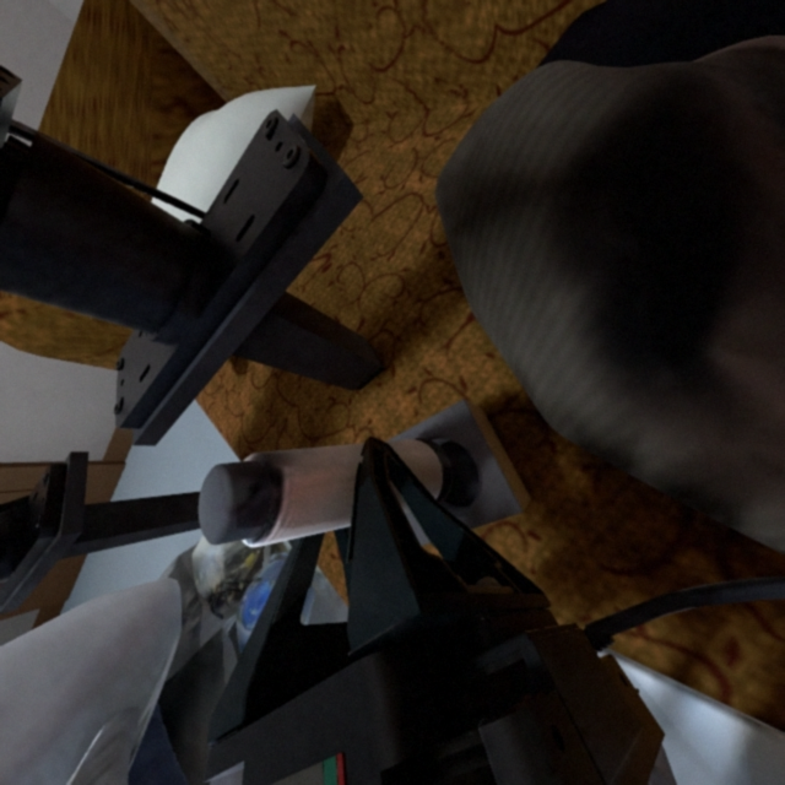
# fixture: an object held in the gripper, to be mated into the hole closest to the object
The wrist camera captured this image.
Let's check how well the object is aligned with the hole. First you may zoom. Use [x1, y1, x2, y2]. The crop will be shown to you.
[110, 280, 490, 660]
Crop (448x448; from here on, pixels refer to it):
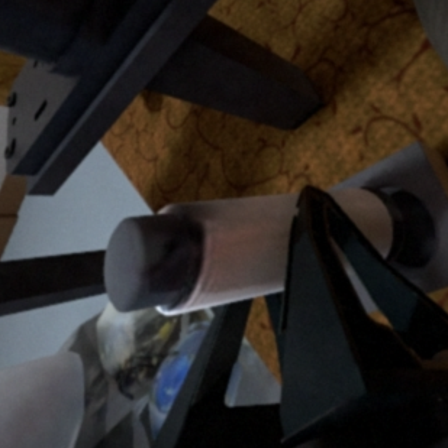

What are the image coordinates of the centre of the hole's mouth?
[391, 231]

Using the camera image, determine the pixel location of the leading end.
[365, 227]

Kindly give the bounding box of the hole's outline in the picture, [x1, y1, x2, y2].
[352, 187, 435, 278]

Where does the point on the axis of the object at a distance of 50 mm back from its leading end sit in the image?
[311, 236]

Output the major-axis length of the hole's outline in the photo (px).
93 px

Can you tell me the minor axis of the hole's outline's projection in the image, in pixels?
82 px

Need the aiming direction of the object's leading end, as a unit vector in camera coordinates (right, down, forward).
[0.57, 0.16, 0.80]

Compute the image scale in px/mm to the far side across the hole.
1.7

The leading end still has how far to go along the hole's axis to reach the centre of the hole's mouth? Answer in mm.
2.1 mm

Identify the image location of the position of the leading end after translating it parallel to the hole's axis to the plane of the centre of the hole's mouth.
[367, 227]

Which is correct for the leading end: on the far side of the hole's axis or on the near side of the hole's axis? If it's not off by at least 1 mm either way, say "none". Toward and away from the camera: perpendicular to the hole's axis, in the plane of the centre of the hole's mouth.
far side

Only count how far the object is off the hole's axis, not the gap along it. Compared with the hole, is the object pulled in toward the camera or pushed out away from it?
Pushed out

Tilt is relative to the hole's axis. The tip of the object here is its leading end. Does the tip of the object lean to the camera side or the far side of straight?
It leans to the camera side, by 4°.

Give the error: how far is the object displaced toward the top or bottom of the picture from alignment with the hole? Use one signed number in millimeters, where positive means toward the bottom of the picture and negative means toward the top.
-4.6 mm

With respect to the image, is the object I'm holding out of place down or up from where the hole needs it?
up

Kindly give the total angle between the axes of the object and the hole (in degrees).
4 degrees
